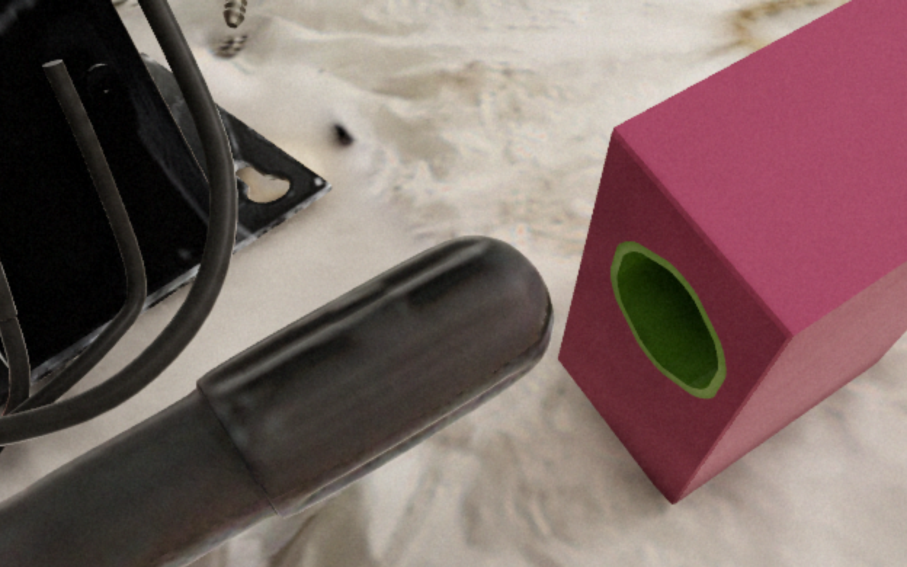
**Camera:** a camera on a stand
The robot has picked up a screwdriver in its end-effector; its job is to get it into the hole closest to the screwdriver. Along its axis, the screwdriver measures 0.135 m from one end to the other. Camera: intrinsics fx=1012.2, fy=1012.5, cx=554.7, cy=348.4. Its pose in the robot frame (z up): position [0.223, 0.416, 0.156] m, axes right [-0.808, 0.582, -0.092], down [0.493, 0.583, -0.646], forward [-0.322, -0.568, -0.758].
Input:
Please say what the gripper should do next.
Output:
Shift the screwdriver 14.0 mm down in the image and 8.7 mm away from the camera. Then push it straight in.

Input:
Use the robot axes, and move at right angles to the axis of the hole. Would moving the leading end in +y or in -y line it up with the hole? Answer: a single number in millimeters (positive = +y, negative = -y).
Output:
+5.8

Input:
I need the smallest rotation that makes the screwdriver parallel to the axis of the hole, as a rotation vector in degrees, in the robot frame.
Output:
[0, -1, 0]

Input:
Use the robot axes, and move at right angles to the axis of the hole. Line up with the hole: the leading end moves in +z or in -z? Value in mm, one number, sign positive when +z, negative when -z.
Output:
-15.5

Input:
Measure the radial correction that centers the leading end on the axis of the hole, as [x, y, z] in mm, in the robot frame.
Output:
[0.0, 5.8, -15.5]

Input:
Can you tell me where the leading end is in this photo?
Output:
(533, 281)

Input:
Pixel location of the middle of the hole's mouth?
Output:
(665, 321)

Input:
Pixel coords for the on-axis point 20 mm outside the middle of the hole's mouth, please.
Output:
(552, 391)

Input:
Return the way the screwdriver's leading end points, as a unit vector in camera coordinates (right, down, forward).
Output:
[0.81, -0.50, 0.30]

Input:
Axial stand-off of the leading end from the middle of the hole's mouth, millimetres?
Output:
17.2 mm

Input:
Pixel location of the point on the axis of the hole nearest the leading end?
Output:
(568, 381)

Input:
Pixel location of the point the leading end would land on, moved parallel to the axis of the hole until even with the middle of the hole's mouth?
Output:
(636, 221)
